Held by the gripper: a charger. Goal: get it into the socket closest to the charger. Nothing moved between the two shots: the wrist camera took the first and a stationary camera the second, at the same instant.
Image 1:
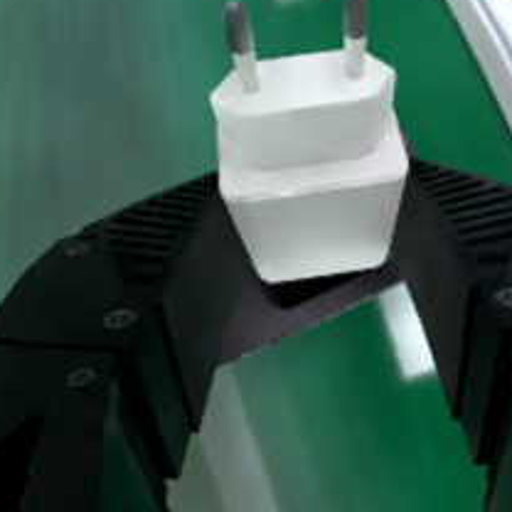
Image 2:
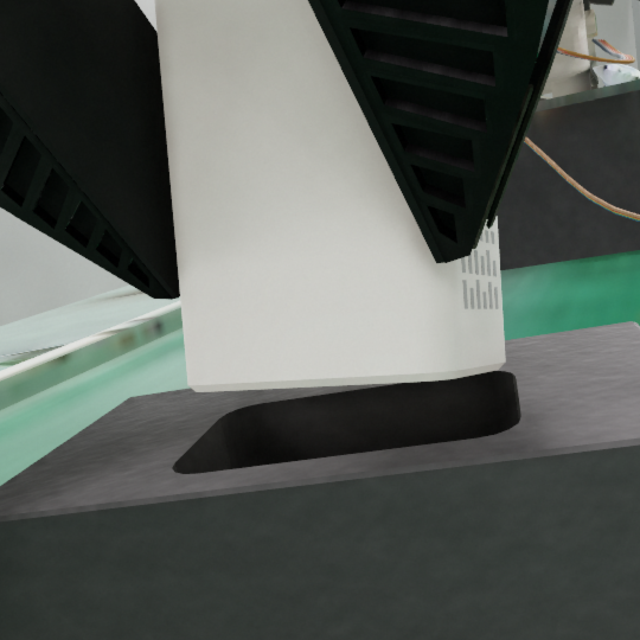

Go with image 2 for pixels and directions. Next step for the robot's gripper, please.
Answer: Swing the charger's tail end 7° left and 11° closer to the camera, pivoting on its bottom. Turn it 17° counterclockwise, as seen from its tail end. Then slide it straight in.

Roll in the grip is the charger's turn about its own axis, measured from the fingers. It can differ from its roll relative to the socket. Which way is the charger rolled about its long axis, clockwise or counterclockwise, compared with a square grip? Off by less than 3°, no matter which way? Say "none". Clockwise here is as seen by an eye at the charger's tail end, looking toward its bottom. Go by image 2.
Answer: counterclockwise

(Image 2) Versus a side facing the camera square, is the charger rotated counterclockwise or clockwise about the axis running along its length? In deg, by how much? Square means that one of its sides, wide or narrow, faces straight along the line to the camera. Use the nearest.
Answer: 27° clockwise
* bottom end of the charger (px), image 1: [318, 238]
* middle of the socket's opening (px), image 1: [318, 242]
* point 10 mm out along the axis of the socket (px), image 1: [317, 235]
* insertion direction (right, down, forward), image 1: [0.02, 0.27, 0.96]
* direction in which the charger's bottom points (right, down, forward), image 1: [0.04, 0.47, 0.88]
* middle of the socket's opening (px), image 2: [352, 417]
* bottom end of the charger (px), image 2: [347, 382]
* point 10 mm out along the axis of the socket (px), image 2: [338, 347]
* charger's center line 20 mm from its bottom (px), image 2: [336, 232]
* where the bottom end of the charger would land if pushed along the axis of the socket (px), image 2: [353, 417]
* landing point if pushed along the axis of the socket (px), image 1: [319, 241]

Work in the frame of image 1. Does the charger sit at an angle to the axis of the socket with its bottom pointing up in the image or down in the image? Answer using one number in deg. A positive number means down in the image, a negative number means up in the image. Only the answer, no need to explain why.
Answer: +12

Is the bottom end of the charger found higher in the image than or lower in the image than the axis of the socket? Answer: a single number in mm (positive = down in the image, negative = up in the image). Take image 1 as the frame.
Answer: -0.2
